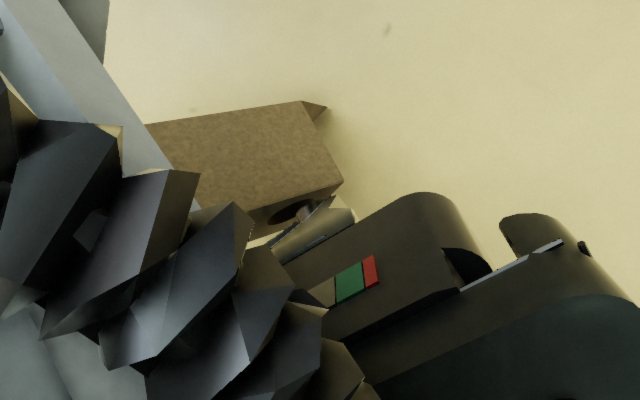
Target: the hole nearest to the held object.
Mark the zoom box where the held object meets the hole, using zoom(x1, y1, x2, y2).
zoom(250, 120, 390, 260)
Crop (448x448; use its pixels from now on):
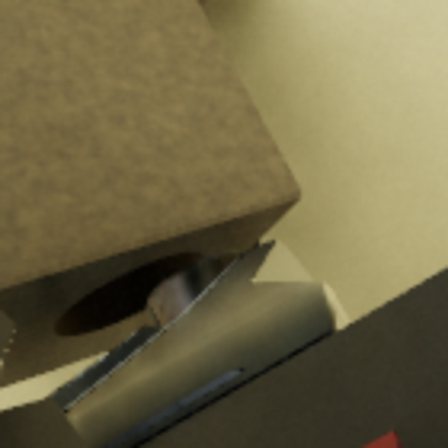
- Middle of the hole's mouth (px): (130, 295)
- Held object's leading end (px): (197, 277)
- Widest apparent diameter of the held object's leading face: 119 px
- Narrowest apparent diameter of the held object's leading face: 32 px
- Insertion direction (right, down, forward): [-0.45, -0.86, 0.24]
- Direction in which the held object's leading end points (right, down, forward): [-0.44, -0.85, 0.27]
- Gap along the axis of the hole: 0.9 mm
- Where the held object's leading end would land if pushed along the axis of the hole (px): (193, 270)
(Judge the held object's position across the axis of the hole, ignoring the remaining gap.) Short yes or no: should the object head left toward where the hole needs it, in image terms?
Yes
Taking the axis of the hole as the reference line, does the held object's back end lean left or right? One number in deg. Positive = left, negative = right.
0.5
